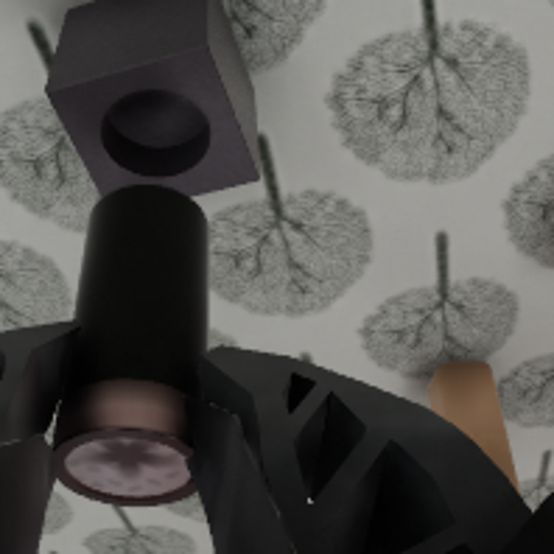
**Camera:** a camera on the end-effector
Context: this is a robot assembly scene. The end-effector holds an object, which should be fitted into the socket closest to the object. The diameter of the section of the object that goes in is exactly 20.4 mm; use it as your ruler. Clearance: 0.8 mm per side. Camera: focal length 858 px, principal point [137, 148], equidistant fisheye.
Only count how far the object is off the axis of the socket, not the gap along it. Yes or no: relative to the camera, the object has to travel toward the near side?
No
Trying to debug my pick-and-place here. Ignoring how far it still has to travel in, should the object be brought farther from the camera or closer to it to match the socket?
Farther
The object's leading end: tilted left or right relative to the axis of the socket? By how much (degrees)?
left, 1°
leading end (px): [148, 229]
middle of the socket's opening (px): [155, 135]
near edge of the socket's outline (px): [159, 90]
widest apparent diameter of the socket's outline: 111 px
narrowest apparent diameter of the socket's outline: 87 px
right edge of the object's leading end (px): [208, 234]
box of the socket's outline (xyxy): [100, 90, 210, 177]
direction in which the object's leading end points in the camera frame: [0.06, -0.63, 0.78]
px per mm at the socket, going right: 5.0
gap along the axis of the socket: 32 mm
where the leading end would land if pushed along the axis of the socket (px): [158, 117]
